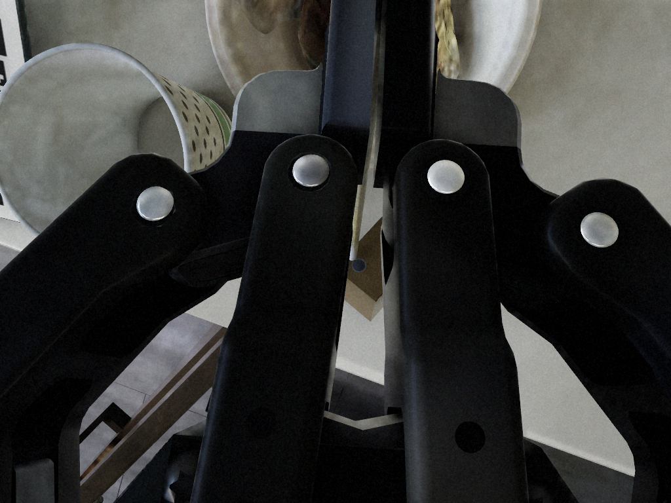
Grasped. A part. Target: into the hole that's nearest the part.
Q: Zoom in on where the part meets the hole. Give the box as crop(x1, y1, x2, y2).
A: crop(290, 190, 390, 290)
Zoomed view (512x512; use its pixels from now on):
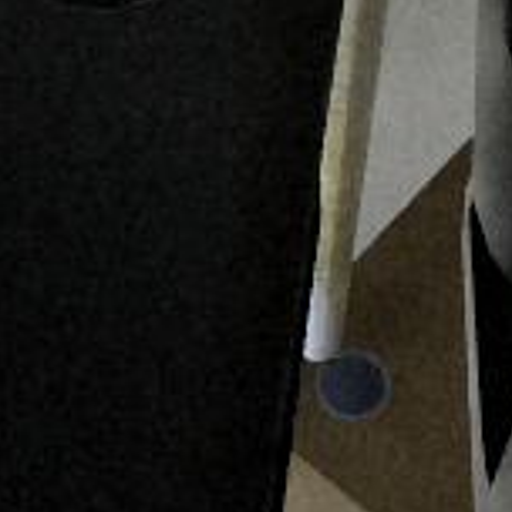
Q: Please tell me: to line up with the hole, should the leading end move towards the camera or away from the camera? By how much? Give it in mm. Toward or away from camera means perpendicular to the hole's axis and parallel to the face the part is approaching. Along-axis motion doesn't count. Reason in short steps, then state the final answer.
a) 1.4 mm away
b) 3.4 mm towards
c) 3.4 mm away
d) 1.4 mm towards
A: Leading end at [318, 340], hole at [353, 384]
Gap along the axis ≈ 2.2 mm
Pushed straight in, it lands at [318, 348]
Its miss has a component of 32.5 px away from the camera
Scale that way ≈ 9.52 px/mm
Offset = 32.5 / 9.52 = 3.4 mm
So: b
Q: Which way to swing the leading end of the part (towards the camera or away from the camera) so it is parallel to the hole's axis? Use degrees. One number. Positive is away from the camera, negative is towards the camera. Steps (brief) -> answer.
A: If it were straight, the part would be seen about 21° from end-on
It's seen about 15° from end-on
Its tail end leans 21 - 15 = 6° towards the camera, so its leading end points away from the camera
So: -6
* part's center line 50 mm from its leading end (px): [335, 178]
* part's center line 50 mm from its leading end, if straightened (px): [340, 115]
